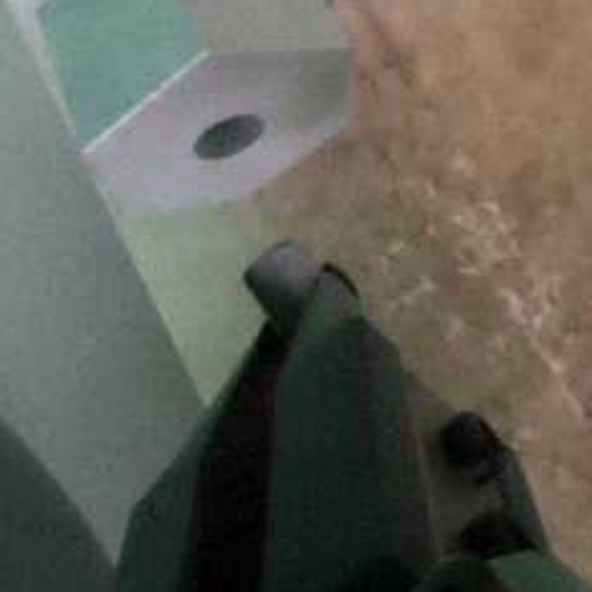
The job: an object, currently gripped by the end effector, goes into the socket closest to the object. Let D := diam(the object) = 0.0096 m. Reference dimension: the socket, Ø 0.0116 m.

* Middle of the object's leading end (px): [270, 259]
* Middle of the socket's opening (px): [229, 137]
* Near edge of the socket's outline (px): [221, 120]
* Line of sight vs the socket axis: 62 deg
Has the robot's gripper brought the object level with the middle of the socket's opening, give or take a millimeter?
No
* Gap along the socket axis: 21 mm
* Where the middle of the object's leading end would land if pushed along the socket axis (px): [215, 135]
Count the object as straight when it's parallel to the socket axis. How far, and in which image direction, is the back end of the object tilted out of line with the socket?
11° to the right
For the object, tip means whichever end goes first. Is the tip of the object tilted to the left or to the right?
The tip is tilted to the left.
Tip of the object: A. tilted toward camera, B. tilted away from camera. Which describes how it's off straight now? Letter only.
A
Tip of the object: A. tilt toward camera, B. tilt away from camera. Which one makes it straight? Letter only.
B
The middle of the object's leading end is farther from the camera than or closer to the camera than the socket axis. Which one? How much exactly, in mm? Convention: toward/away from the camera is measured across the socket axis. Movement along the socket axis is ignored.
2 mm closer
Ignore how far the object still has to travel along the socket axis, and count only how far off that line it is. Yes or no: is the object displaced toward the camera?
Yes
